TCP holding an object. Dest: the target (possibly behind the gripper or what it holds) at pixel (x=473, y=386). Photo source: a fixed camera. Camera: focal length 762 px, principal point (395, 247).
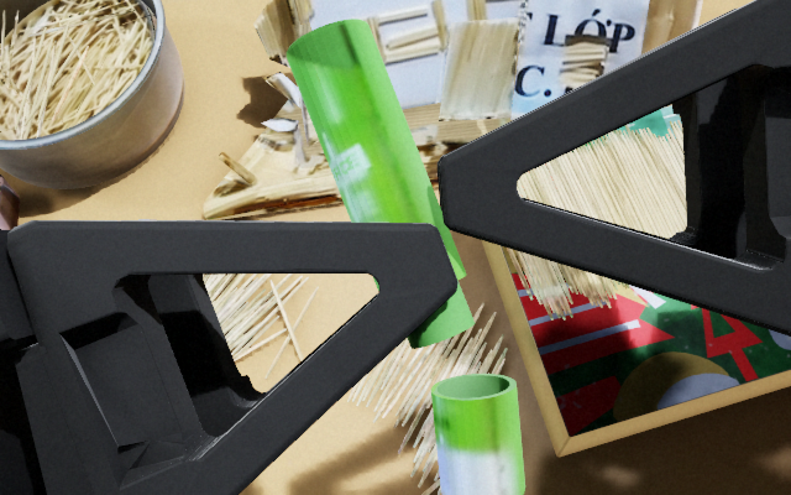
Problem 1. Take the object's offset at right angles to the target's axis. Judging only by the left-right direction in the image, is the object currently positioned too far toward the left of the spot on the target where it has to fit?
Yes
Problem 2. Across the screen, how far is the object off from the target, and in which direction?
5.4 mm to the left
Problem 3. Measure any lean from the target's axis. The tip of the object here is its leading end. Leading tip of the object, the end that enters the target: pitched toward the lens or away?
Toward the lens
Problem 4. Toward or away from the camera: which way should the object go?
Away from the camera
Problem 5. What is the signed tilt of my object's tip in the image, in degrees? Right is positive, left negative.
16°
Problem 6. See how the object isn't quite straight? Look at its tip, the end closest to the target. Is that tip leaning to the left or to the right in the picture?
Right
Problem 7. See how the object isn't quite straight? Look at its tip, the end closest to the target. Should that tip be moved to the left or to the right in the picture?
Left
